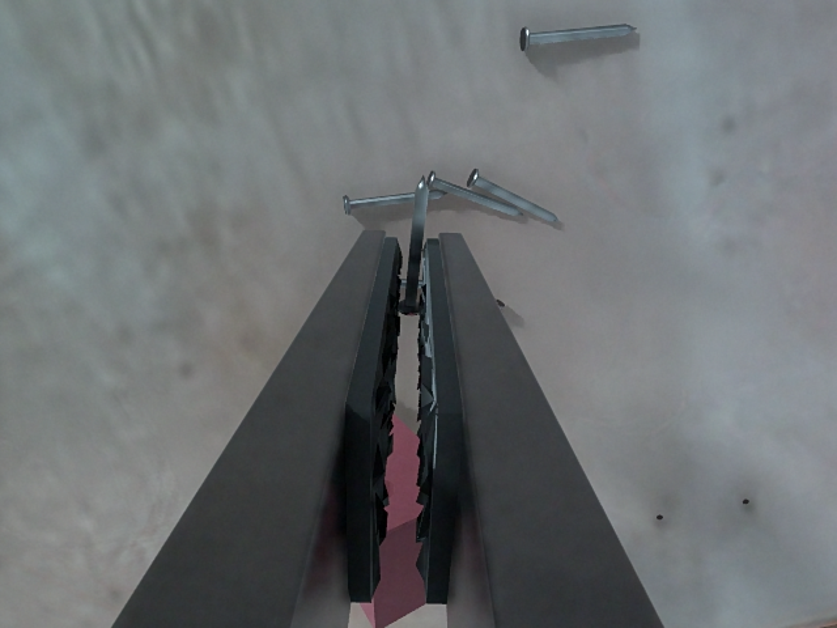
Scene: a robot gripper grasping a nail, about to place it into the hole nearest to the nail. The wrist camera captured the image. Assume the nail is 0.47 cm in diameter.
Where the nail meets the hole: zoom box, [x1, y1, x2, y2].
[170, 90, 640, 560]
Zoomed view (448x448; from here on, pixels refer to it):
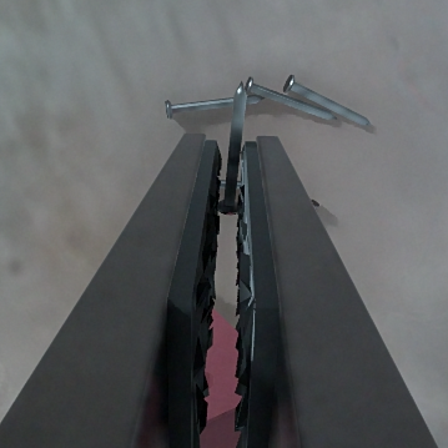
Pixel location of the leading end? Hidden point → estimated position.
(228, 209)
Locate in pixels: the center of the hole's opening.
(200, 381)
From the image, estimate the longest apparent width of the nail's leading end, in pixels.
25 px
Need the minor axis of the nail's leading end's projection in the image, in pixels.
13 px
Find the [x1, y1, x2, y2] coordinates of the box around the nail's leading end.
[216, 202, 241, 215]
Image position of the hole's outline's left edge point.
(185, 381)
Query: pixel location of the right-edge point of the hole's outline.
(215, 380)
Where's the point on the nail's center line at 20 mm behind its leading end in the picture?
(239, 104)
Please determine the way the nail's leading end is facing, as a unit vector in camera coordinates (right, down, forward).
[-0.10, 0.85, 0.53]
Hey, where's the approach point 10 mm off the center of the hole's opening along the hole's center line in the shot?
(197, 337)
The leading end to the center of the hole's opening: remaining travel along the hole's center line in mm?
31.4 mm
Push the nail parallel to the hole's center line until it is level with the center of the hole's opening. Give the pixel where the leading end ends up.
(231, 349)
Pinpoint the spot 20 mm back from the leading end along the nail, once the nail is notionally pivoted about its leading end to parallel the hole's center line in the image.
(226, 99)
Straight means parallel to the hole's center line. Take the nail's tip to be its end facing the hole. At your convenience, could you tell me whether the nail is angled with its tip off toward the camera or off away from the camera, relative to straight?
Away
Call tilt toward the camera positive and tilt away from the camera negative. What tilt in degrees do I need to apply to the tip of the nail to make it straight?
+11°
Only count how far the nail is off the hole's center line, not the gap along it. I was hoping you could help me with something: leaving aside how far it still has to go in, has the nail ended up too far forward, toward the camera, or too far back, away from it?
back
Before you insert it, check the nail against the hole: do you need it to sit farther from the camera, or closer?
Closer
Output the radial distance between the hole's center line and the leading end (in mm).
11.3 mm
